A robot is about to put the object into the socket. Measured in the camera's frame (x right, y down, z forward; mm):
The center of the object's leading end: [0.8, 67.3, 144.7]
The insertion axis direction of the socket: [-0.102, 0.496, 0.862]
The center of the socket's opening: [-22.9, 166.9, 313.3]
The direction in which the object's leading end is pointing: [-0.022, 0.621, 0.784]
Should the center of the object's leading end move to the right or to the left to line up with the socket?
left
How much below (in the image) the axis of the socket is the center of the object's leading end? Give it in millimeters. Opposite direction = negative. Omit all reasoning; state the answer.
-2.4
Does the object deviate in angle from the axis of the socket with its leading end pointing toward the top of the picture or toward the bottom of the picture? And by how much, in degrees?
down, 8.5 deg
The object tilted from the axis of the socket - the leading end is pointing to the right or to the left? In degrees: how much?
right, 4.5 deg
